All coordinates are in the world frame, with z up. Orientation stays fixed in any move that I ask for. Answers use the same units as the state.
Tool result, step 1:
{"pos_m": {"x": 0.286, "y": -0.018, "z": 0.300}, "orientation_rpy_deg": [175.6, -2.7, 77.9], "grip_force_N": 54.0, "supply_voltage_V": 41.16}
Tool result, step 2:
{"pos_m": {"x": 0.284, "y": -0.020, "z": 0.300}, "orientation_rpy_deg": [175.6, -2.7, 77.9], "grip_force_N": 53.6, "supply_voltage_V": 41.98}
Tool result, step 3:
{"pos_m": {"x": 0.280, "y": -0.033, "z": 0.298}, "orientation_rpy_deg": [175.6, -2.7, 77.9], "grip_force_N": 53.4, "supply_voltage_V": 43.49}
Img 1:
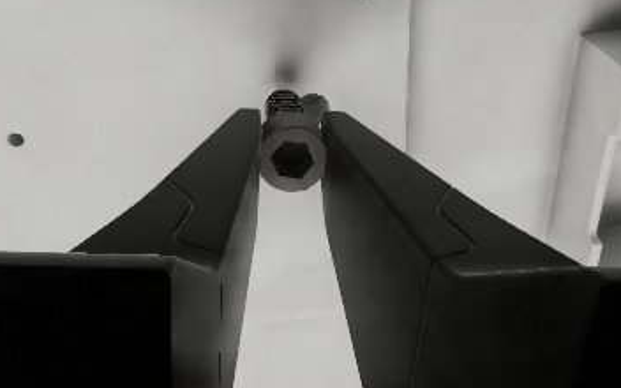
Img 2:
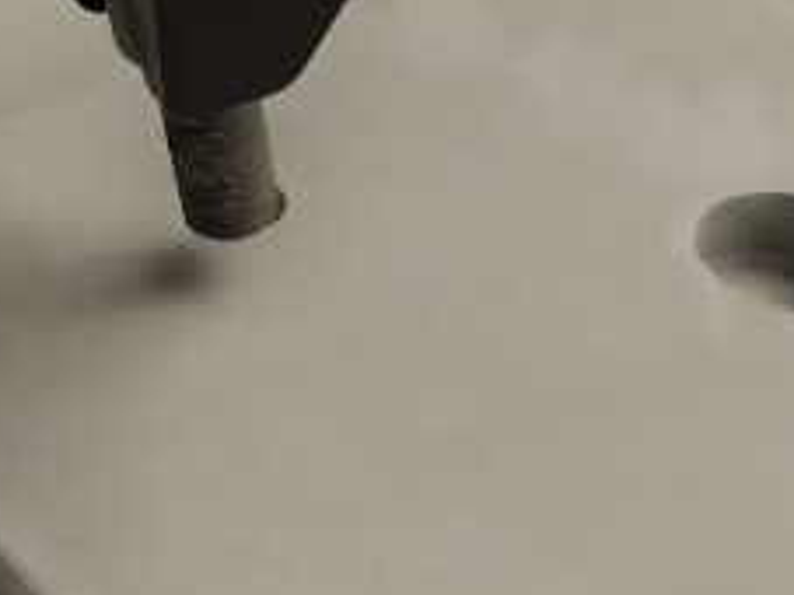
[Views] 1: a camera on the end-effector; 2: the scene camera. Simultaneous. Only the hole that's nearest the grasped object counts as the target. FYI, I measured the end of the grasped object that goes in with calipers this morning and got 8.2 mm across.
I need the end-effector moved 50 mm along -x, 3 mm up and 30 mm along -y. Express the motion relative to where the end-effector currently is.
{"x": -0.050, "y": -0.030, "z": 0.003}
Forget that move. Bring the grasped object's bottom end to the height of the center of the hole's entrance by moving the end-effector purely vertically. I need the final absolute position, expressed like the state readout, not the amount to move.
{"x": 0.280, "y": -0.033, "z": 0.293}
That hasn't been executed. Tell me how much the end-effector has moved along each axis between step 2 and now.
{"x": -0.004, "y": -0.013, "z": -0.002}
